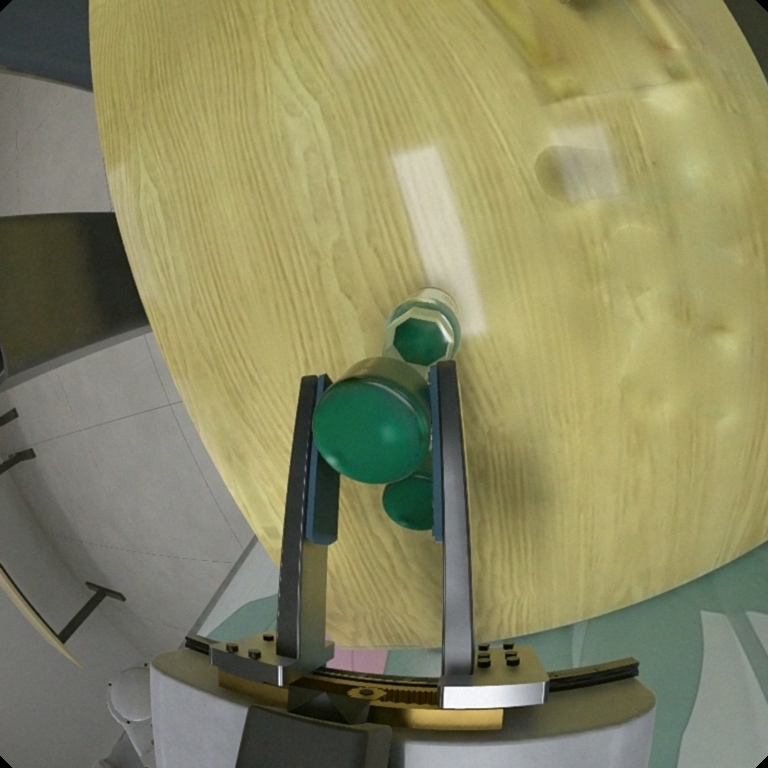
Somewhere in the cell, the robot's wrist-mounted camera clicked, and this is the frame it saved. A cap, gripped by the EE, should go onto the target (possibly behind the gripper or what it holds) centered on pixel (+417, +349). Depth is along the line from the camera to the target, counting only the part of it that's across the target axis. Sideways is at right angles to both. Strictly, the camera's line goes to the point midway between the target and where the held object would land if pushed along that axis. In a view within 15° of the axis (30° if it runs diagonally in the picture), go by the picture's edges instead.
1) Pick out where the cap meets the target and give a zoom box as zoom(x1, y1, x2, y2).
zoom(280, 240, 510, 470)
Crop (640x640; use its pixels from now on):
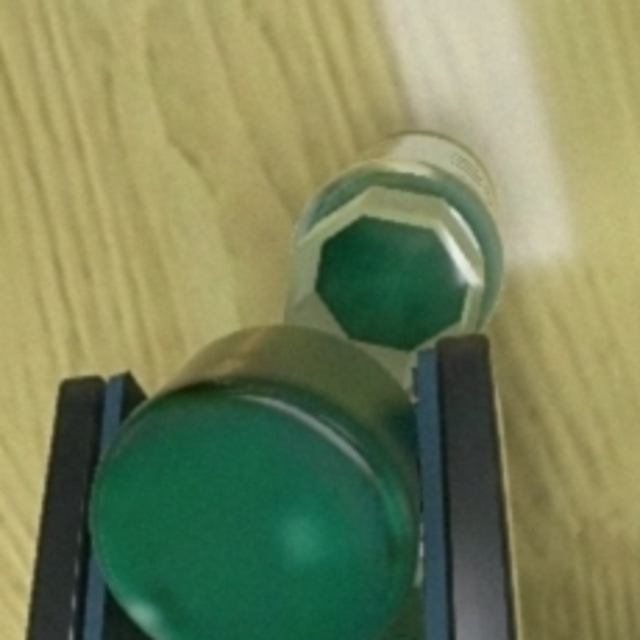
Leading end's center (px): (287, 459)
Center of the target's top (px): (382, 304)
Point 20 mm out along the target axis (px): (367, 344)
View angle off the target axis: 15°
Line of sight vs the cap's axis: 25°
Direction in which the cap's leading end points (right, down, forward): [0.18, -0.33, 0.93]
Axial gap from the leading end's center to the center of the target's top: 25 mm
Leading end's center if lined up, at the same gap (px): (362, 356)
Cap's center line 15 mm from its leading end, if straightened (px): (262, 512)
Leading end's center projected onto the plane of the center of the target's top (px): (318, 392)
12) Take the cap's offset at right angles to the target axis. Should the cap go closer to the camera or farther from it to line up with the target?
Closer
